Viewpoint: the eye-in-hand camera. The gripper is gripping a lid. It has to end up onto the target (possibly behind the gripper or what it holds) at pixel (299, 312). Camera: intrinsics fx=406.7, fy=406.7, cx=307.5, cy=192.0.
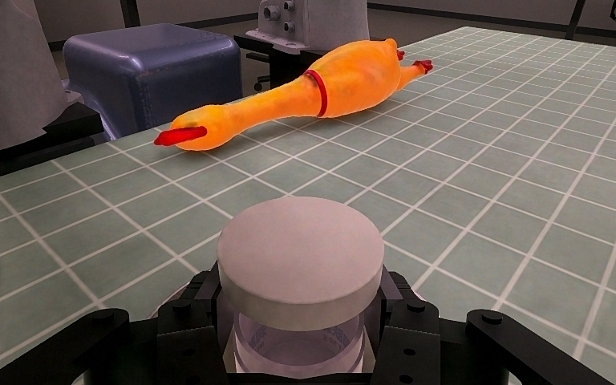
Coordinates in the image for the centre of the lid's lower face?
(300, 266)
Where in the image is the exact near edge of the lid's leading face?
(299, 331)
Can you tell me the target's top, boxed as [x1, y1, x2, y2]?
[234, 268, 364, 369]
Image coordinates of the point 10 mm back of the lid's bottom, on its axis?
(300, 243)
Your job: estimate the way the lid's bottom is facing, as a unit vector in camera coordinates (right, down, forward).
[-0.02, 0.85, 0.52]
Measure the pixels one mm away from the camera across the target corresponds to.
2.2
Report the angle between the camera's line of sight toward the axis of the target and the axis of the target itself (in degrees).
42
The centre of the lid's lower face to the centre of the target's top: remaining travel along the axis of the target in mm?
18.1 mm
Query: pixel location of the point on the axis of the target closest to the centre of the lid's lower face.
(299, 273)
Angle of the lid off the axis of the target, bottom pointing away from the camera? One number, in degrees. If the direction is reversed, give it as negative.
0
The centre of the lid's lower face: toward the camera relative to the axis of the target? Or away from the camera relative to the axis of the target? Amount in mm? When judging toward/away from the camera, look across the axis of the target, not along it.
3.2 mm away
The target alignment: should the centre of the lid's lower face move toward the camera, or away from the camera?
toward
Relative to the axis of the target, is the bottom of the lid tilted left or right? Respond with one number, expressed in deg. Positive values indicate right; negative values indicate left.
0
